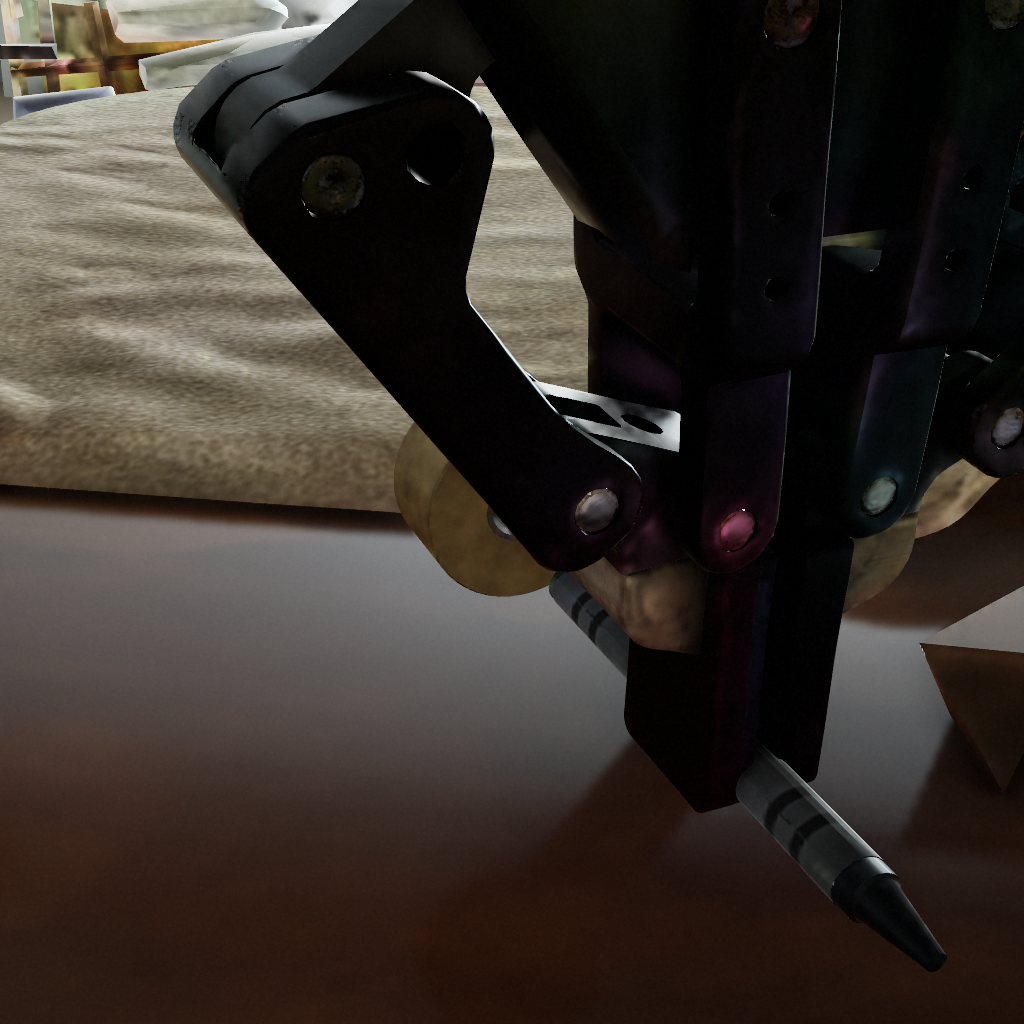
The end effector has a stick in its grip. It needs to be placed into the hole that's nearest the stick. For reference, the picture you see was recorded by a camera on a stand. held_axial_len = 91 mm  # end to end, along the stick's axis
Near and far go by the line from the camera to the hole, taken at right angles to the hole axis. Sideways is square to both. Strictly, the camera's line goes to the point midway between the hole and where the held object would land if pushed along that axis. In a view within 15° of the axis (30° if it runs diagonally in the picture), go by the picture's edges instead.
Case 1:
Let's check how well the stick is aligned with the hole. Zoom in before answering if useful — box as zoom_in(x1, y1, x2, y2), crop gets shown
zoom_in(400, 430, 680, 710)
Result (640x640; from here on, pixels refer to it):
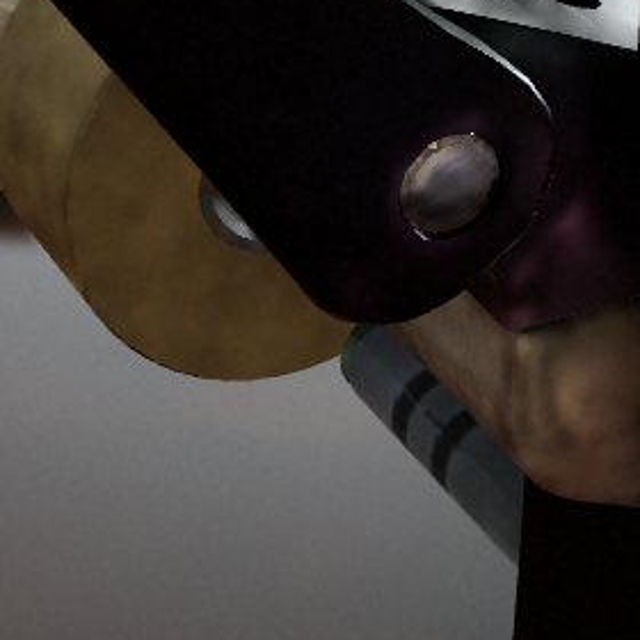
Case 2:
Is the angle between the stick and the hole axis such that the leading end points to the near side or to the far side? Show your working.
If it were straight, the stick would be seen about 35° from end-on
It's seen about 40° from end-on
Its rear end leans 40 - 35 = 5° to the far side, so its leading end points to the near side
Answer: Near side
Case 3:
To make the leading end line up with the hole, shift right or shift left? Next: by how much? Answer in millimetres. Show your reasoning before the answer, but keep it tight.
Leading end at x=387, y=346, hole at x=275, y=183
Gap along the axis ≈ 26.5 mm
Pushed straight in, it lands at x=246, y=195
Its miss has a component of 29.4 px left
Scale that way ≈ 13.41 px/mm
Offset = 29.4 / 13.41 = 2.2 mm
Answer: Right, 2.2 mm
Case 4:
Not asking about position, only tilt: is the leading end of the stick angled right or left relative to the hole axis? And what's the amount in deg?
0°
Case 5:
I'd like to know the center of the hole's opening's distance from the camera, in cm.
27.0 cm
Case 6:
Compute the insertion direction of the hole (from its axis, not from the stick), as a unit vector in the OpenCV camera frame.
[-0.36, -0.39, 0.85]
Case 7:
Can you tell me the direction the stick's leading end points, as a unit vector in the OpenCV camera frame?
[-0.42, -0.43, 0.80]
